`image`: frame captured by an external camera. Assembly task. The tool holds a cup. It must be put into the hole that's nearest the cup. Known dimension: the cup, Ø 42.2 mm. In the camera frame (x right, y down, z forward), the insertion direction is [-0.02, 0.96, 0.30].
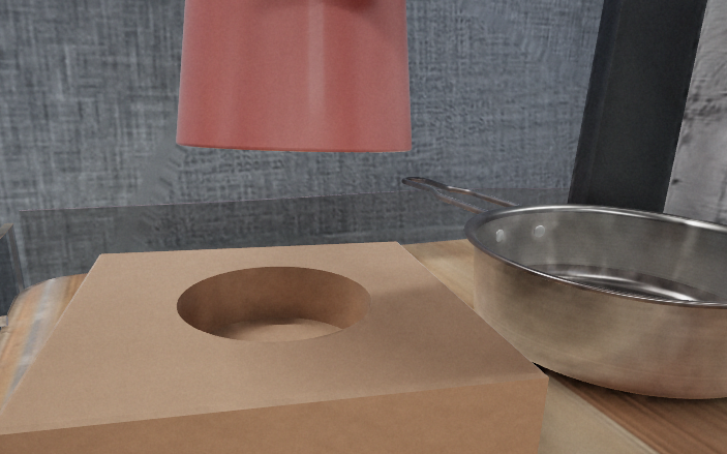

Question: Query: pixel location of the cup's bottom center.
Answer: [295, 147]
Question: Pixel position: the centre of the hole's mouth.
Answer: [276, 297]
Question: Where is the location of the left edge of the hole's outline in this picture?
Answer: [178, 299]
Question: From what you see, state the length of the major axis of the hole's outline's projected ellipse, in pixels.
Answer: 195
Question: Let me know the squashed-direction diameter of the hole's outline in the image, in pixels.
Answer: 75
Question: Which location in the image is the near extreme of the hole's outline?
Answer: [274, 341]
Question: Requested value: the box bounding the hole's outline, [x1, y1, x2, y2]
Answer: [176, 266, 371, 341]
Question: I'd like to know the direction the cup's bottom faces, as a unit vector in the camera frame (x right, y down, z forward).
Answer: [-0.03, 0.98, 0.21]
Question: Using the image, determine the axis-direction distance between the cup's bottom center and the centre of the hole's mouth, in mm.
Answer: 35.0
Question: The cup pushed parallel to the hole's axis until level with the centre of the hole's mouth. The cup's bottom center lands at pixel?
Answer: [296, 321]
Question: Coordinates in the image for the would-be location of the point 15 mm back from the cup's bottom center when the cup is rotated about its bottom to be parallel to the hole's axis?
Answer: [295, 60]
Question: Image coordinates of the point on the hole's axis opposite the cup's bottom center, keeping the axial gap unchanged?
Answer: [274, 139]
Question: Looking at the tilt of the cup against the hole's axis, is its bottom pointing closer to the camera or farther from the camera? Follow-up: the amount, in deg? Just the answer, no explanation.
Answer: 5° closer
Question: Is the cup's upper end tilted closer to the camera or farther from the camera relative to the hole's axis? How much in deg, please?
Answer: 5° farther
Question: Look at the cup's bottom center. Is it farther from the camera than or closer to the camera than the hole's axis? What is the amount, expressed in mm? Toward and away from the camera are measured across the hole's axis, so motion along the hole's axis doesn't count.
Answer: 12.9 mm closer
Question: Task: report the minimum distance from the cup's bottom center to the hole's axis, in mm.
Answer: 13.6
